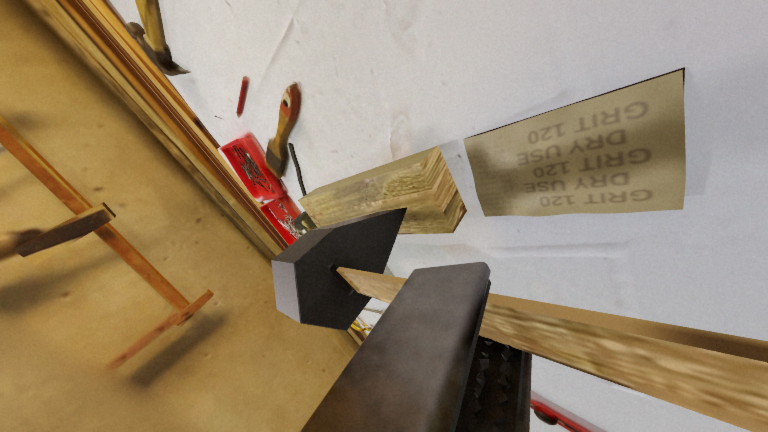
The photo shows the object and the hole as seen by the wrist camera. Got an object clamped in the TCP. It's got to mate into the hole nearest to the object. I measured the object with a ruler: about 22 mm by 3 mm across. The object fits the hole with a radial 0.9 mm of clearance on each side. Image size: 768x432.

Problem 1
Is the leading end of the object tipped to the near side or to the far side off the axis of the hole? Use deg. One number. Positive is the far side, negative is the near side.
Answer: 10

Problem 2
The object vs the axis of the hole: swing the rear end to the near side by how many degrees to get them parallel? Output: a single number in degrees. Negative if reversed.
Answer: -10

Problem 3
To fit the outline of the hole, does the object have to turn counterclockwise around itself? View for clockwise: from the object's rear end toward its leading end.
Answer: No

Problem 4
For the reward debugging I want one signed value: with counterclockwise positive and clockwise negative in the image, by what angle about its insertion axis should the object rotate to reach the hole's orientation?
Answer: -6°

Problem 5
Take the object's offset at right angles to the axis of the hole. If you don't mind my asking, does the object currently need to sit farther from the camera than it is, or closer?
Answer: closer

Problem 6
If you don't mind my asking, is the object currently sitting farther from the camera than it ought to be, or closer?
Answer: farther

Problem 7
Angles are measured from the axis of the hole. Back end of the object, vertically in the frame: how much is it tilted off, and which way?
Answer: 2°, down

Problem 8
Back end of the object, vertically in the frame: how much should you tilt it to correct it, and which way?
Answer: 2°, up

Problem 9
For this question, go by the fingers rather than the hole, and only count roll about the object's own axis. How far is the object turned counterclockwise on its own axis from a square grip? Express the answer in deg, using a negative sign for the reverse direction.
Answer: 8

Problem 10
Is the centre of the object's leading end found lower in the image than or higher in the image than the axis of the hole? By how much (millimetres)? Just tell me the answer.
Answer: Higher, 0.7 mm

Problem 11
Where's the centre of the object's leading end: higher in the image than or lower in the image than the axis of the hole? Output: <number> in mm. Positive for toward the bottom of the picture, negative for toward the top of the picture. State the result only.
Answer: -0.7

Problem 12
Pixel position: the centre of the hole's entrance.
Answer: (341, 279)

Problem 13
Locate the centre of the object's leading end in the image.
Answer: (348, 279)

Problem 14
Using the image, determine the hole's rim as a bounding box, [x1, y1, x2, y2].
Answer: [329, 263, 352, 294]

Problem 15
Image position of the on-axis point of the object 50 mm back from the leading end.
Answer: (393, 292)

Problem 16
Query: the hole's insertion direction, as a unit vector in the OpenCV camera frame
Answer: [-0.69, 0.09, 0.72]

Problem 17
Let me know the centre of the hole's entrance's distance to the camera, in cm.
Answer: 16.0 cm

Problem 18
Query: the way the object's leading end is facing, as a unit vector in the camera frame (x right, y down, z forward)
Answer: [-0.55, 0.12, 0.83]

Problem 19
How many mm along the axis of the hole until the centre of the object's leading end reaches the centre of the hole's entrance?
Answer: 6.1 mm

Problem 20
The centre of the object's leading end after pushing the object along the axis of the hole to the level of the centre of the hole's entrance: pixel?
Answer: (343, 278)
